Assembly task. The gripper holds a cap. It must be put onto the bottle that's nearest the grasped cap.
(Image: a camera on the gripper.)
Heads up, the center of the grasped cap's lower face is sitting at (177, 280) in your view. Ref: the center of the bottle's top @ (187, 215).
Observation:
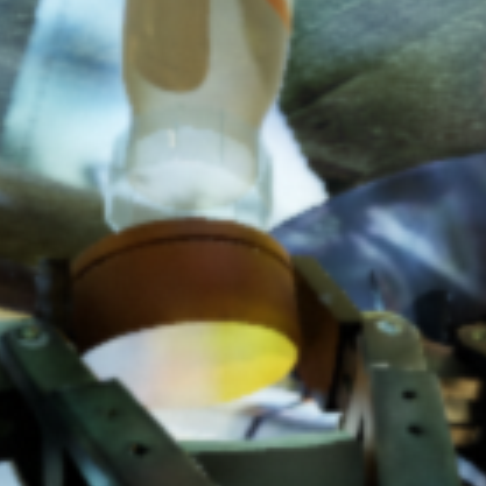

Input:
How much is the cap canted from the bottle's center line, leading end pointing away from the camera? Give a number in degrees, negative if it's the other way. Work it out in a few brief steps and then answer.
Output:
If it were straight, the cap would be seen about 59° from end-on
It's seen about 59° from end-on
Its back end leans 59 - 59 = 0°
Answer: 0
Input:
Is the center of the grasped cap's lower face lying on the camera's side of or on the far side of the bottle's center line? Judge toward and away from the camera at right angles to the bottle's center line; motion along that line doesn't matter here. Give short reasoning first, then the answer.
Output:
Leading end at (177, 280), bottle at (187, 215)
Gap along the axis ≈ 30.5 mm
Pushed straight on, it lands at (186, 179)
Its miss has a component of 35.0 px towards the camera
Scale that way ≈ 2.24 px/mm
Offset = 35.0 / 2.24 = 15.6 mm
Answer: camera's side
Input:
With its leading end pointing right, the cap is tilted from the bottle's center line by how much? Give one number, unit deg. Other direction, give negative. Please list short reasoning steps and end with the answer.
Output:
Leading end at (177, 280)
20 mm back along its center line: (185, 357)
If it were straight, that would be at (169, 357)
The difference has a component of 15.3 px right
At about 4.47 px/mm, that's 15.3 / 4.47 = 3.4 mm
Its back end leans asin(3.4 / 20) = 10° that way, so its leading end points left
Answer: -10
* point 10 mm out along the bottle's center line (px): (185, 245)
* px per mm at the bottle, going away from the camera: 2.1
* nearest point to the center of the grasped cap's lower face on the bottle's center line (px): (179, 311)
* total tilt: 10°
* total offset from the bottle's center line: 15.6 mm
